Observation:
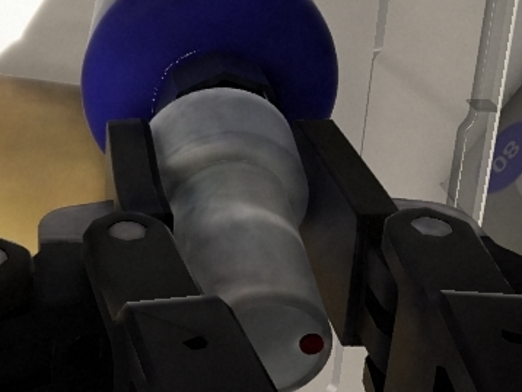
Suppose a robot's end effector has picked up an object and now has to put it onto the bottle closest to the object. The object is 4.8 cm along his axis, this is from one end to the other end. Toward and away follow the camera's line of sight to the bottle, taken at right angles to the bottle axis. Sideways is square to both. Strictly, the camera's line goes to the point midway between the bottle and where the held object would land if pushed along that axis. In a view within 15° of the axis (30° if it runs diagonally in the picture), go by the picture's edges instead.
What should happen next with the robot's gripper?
Tilt the object's back end 8.1° closer to the camera, pivoting on its leading end. Shift the object 3.3 mm right and 2.6 mm closer to the camera. Then guide it straight on.
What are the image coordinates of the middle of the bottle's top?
(225, 131)
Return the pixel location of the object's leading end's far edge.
(238, 215)
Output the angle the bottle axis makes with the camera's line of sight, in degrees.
25.1°
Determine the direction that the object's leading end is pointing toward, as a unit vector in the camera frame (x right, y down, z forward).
[-0.03, -0.45, 0.89]
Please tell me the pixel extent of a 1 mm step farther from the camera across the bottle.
5.1
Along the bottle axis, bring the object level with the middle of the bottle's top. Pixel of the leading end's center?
(212, 150)
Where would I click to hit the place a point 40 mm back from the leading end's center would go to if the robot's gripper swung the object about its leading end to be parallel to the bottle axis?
(258, 277)
